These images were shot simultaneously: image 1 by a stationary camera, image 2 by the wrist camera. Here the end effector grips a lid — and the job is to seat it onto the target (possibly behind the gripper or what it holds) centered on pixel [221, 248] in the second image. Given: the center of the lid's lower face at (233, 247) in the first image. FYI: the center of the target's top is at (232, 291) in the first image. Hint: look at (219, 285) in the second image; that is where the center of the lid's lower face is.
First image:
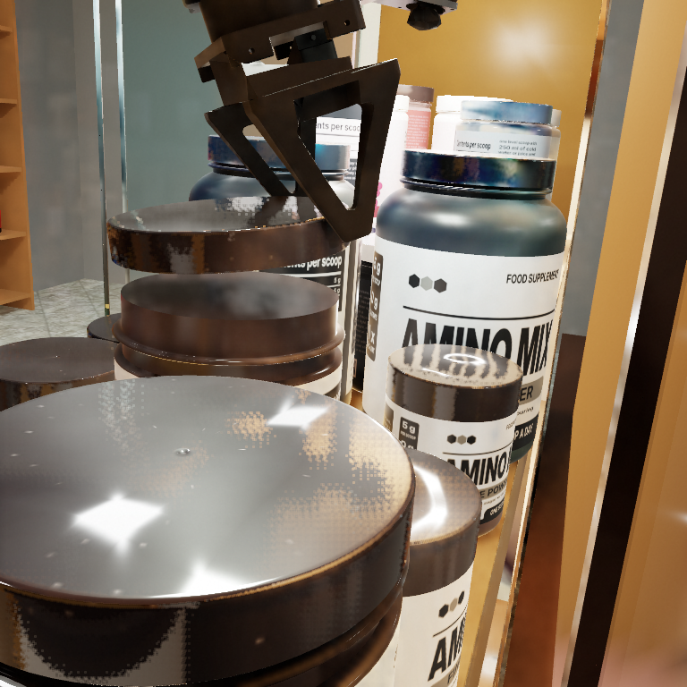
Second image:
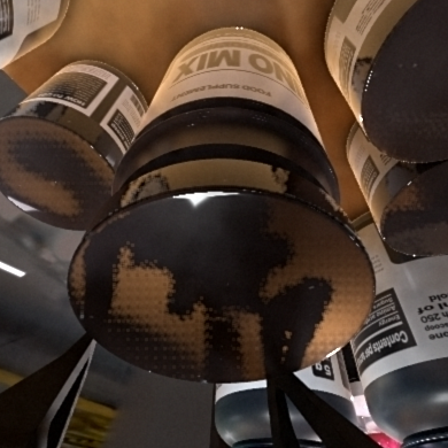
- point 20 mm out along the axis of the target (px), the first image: (233, 254)
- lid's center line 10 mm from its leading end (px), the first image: (231, 228)
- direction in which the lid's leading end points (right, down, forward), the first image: [0.04, 0.95, 0.32]
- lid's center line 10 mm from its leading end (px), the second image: (219, 302)
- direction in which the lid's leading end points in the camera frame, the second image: [0.03, -0.68, 0.74]
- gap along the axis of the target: 23.7 mm
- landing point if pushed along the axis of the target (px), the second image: (221, 248)
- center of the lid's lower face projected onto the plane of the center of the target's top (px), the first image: (232, 291)

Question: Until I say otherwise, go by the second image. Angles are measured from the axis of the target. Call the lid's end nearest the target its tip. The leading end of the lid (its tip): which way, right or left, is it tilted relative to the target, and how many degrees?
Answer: Left, 2°

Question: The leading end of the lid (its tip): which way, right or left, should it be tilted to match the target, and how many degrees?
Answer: Right, 2°

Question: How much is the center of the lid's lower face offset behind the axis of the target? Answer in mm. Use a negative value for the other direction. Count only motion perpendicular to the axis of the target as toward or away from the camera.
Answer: 0.3

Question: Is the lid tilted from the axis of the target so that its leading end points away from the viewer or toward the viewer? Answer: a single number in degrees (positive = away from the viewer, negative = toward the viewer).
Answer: 6
